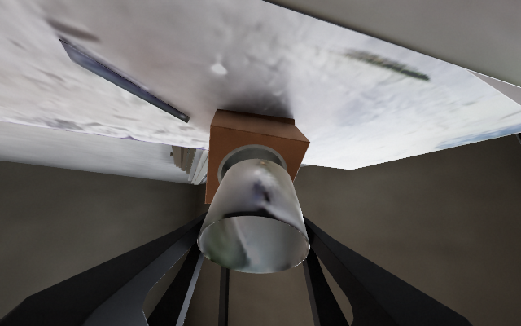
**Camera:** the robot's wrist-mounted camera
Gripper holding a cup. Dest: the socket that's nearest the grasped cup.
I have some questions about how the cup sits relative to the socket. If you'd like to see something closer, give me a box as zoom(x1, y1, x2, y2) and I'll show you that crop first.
zoom(180, 130, 370, 320)
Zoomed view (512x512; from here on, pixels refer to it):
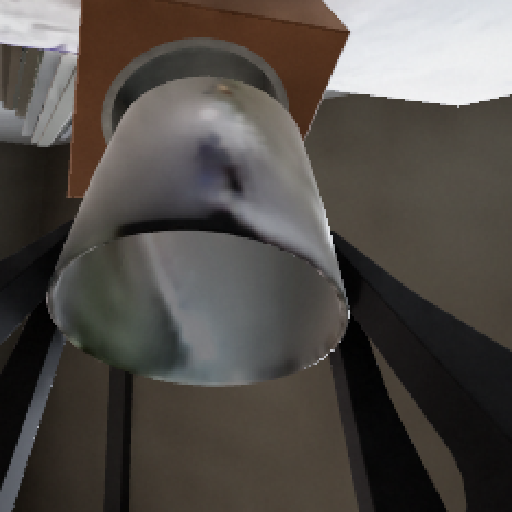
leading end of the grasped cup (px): (209, 150)
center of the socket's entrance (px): (198, 123)
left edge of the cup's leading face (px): (119, 155)
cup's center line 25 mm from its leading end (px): (205, 216)
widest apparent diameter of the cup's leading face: 184 px
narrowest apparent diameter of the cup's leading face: 136 px
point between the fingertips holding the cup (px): (202, 244)
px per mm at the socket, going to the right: 2.5
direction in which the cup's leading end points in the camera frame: [0.03, -0.58, 0.82]
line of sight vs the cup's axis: 44 degrees
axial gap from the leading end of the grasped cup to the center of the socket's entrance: 32.6 mm
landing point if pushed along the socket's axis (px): (200, 93)
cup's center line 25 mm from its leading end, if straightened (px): (220, 213)
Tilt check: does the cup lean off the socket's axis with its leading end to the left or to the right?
right
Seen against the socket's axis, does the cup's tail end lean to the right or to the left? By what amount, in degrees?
9 degrees left
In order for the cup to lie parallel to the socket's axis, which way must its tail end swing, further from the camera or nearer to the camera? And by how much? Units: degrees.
1 degree nearer
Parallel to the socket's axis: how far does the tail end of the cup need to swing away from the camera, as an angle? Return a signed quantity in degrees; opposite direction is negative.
-1
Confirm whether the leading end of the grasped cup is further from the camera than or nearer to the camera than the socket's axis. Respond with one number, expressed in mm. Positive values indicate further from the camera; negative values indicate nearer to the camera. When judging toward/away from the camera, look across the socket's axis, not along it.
-13.8
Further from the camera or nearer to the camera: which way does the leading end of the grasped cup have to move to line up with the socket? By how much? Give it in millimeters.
13.8 mm further
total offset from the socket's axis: 14.0 mm
